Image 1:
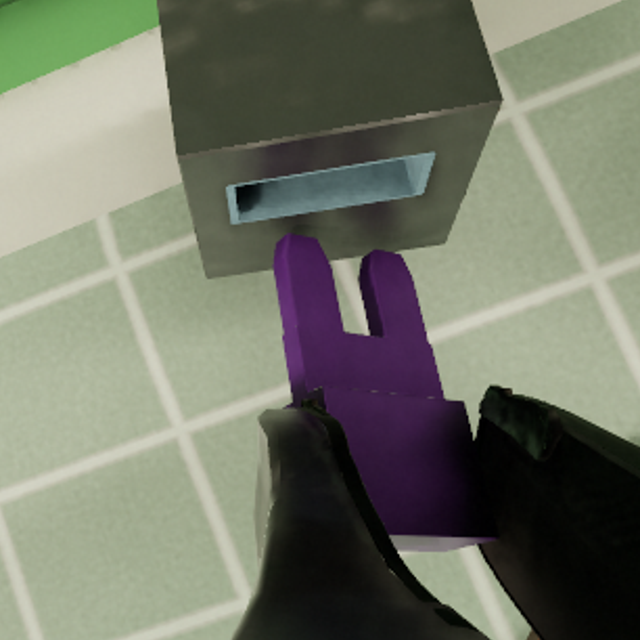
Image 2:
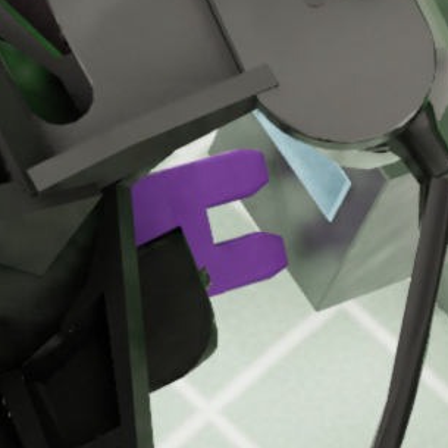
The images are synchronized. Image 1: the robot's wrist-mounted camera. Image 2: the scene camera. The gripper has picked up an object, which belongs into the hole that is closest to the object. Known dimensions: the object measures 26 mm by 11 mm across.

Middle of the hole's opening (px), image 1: [327, 190]
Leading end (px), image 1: [339, 246]
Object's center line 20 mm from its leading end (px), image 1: [362, 360]
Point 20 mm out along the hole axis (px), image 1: [353, 316]
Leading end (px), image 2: [272, 208]
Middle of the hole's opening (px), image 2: [300, 146]
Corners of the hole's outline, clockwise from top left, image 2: [273, 75], [347, 180], [327, 216], [255, 113]
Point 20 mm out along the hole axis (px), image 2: [216, 173]
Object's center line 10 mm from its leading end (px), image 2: [232, 220]
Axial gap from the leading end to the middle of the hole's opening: 2 mm
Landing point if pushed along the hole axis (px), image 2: [280, 205]
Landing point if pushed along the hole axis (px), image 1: [337, 235]
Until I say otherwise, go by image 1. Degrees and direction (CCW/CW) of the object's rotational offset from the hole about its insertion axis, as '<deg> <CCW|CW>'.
35 CW
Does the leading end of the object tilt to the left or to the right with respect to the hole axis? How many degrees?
0°
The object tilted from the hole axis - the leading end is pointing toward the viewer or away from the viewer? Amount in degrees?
4° away
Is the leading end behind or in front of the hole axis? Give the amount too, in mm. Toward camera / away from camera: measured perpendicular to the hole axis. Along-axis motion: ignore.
17 mm behind
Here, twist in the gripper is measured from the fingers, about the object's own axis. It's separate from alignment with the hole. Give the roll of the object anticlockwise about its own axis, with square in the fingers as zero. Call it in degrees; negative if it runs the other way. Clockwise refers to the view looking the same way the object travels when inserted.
-21
